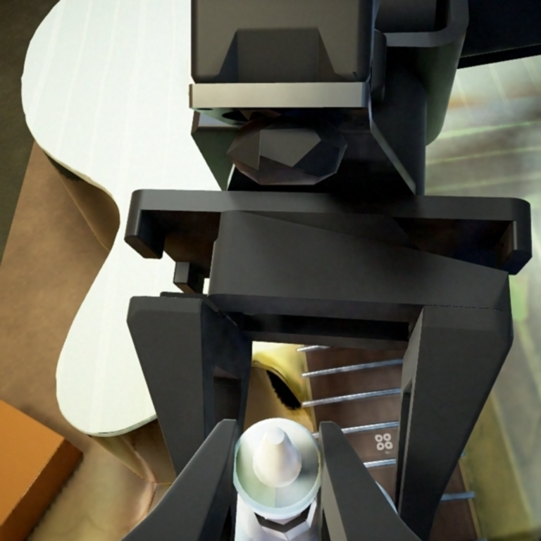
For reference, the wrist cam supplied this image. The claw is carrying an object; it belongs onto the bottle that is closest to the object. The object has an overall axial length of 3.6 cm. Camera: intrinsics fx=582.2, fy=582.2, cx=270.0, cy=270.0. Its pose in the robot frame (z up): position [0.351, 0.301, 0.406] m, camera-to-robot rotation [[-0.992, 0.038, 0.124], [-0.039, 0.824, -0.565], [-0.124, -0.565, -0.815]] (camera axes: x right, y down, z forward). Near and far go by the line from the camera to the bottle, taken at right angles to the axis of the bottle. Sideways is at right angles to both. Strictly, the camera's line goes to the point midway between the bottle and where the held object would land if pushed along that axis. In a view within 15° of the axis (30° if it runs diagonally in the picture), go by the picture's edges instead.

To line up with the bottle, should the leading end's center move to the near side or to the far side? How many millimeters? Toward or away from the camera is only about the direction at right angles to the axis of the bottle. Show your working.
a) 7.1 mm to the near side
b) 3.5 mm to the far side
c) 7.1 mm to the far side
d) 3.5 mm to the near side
Leading end at (277,472), bottle at (281,497)
Gap along the axis ≈ 3.9 mm
Pushed straight on, it lands at (280,478)
Its miss has a component of 18.3 px to the far side
Scale that way ≈ 5.26 px/mm
Offset = 18.3 / 5.26 = 3.5 mm
Final answer: d

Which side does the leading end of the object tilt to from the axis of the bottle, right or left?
left

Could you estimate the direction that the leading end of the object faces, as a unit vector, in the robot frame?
[0.11, -0.13, -0.99]

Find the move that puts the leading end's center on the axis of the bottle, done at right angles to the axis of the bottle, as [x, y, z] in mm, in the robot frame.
[-0.4, 3.7, 0.0]

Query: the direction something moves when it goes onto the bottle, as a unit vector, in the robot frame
[0.00, 0.00, -1.00]

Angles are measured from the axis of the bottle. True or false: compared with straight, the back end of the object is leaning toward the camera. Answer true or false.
true

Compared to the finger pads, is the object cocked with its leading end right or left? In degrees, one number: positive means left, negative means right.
0
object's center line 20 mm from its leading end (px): (276,454)
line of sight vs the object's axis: 8 deg
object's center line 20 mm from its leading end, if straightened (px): (263,438)
